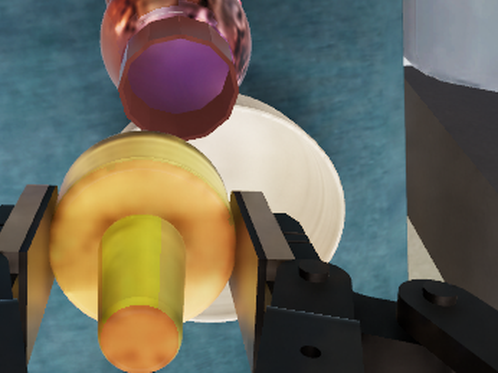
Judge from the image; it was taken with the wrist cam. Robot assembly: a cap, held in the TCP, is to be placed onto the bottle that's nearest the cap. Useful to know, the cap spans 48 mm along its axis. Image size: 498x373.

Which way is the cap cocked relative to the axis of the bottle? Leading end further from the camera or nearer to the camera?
Further
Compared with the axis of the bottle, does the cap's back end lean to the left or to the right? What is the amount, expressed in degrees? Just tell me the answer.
0°
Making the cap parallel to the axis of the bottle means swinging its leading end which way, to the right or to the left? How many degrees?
0°
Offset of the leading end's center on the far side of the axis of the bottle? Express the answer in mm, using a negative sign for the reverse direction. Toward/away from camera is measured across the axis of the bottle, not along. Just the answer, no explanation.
11.5
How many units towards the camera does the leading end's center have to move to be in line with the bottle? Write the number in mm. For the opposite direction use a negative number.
11.5
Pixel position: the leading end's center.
(143, 207)
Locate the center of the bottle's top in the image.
(178, 90)
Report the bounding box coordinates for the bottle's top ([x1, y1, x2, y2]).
[119, 34, 238, 142]
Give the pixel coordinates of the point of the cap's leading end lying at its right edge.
(227, 206)
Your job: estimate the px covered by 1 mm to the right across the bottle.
3.4
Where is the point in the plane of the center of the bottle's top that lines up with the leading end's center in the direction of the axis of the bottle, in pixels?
(145, 125)
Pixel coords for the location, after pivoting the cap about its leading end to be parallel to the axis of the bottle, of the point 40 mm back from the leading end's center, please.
(139, 340)
